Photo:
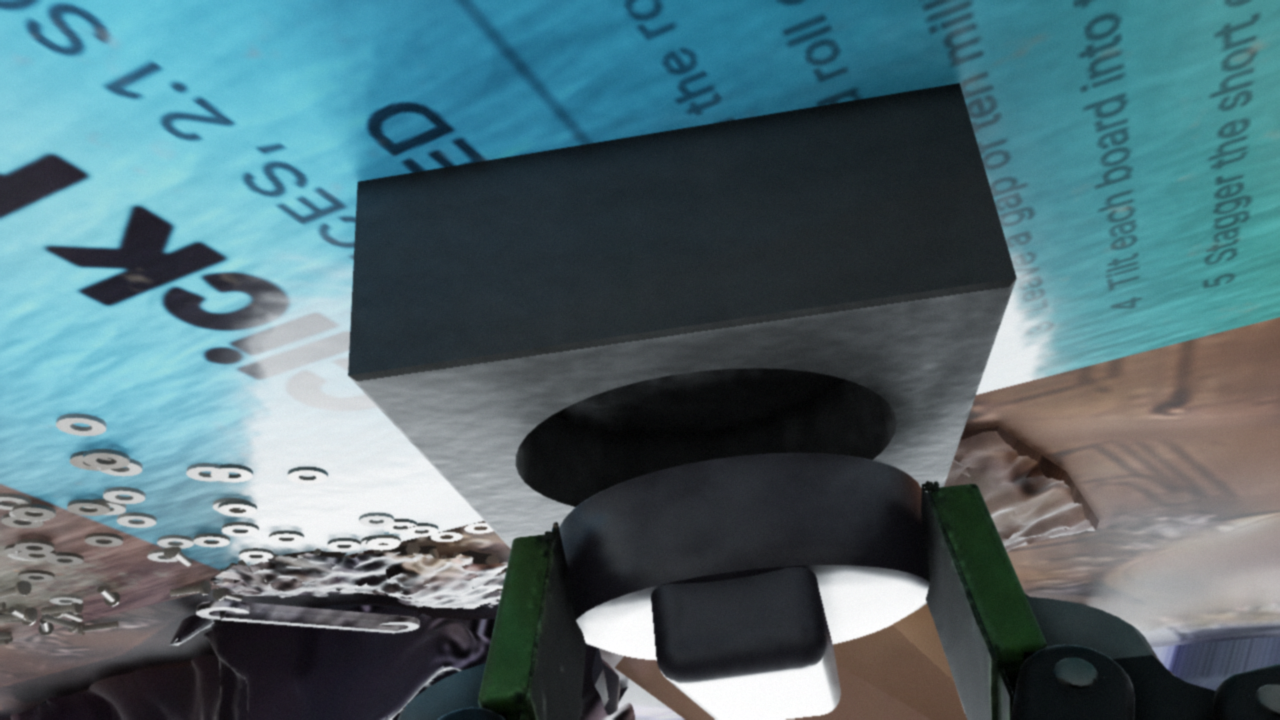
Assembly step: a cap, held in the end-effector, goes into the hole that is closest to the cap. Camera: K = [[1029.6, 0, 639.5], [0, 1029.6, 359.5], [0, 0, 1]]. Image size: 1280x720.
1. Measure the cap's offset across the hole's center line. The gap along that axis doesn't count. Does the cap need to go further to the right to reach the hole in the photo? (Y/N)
N
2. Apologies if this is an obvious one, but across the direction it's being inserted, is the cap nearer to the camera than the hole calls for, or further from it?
further
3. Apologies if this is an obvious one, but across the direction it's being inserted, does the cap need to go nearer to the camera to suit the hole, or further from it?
nearer
